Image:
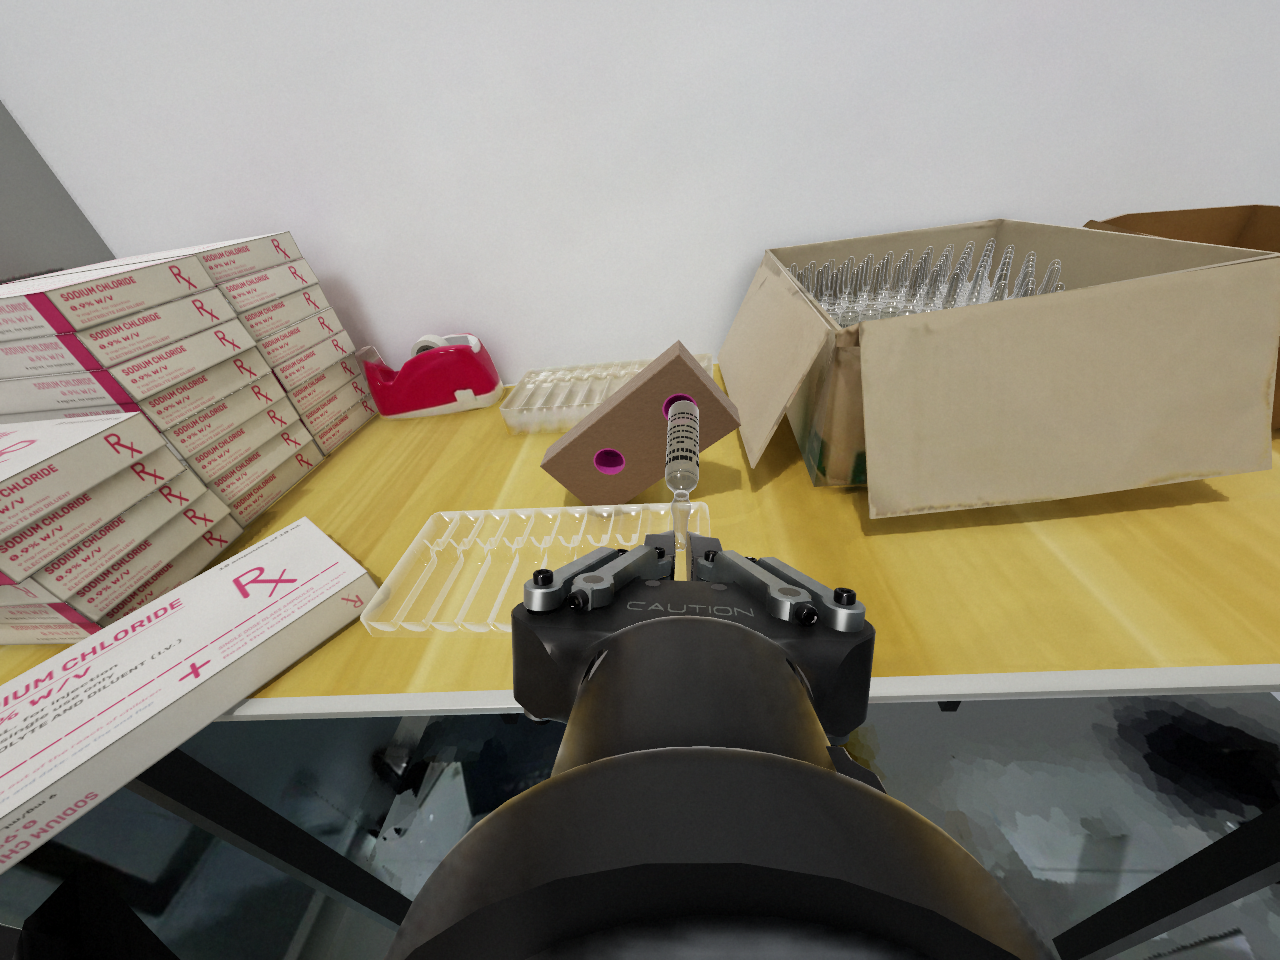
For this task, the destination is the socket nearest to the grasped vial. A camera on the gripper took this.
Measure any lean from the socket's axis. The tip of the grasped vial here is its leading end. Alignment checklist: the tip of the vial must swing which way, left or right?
left
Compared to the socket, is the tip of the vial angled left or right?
Right.
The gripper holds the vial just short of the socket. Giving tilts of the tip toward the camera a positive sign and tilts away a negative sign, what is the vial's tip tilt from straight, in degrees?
+16.6°
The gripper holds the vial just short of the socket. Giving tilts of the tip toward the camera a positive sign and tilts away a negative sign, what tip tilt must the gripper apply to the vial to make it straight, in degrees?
-16.6°
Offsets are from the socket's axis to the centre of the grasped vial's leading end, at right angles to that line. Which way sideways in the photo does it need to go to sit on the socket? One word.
left
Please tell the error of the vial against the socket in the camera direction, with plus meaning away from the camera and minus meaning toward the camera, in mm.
-1.8 mm
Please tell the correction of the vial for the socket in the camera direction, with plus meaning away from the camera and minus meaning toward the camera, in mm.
+1.8 mm
